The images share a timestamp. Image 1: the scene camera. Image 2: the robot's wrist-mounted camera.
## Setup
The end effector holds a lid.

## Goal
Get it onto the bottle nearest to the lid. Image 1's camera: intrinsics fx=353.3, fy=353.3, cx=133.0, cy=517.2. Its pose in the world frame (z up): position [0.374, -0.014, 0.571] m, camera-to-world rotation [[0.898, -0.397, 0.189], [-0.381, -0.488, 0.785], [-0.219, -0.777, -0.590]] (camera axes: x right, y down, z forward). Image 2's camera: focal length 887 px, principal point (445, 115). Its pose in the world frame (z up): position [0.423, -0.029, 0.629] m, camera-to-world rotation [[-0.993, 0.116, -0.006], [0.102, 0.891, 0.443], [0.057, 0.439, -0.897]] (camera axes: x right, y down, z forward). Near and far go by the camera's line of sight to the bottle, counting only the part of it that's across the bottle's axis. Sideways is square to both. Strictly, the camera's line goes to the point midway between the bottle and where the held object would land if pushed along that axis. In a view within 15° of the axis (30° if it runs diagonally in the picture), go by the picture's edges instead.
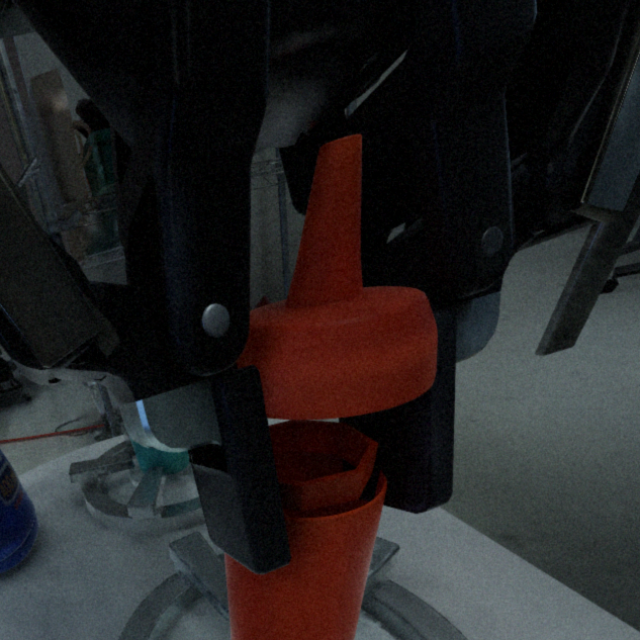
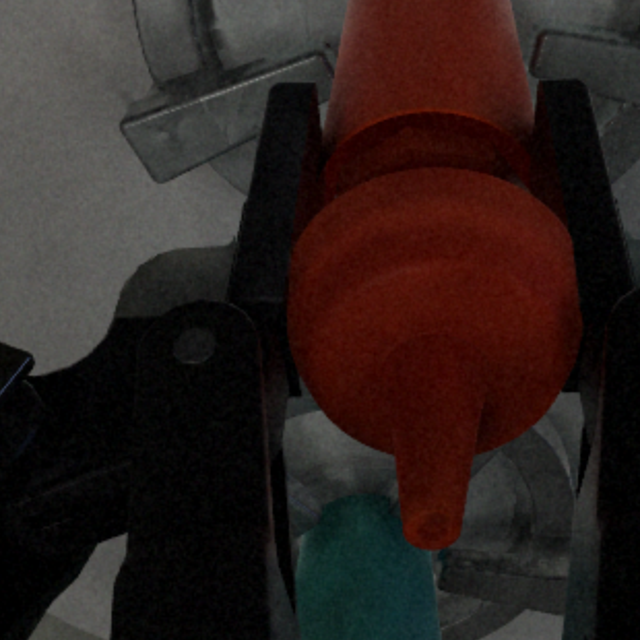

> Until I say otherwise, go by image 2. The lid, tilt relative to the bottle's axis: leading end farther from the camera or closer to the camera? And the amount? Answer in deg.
0°

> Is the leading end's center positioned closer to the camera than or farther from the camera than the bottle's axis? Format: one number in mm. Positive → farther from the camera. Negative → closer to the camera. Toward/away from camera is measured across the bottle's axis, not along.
-2.7

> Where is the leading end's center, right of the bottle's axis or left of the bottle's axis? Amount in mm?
left, 0.1 mm
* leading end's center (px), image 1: (313, 383)
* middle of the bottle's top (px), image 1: (298, 448)
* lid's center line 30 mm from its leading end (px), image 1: (335, 163)
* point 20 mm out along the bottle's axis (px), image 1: (304, 351)
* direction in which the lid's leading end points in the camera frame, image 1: [0.20, 0.78, 0.59]
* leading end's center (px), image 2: (435, 293)
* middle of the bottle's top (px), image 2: (431, 242)
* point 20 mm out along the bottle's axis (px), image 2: (439, 341)
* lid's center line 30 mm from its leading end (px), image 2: (445, 502)
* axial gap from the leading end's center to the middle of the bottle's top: 14.6 mm
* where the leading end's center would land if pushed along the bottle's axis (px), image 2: (430, 226)
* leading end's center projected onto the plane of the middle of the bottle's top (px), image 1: (307, 452)
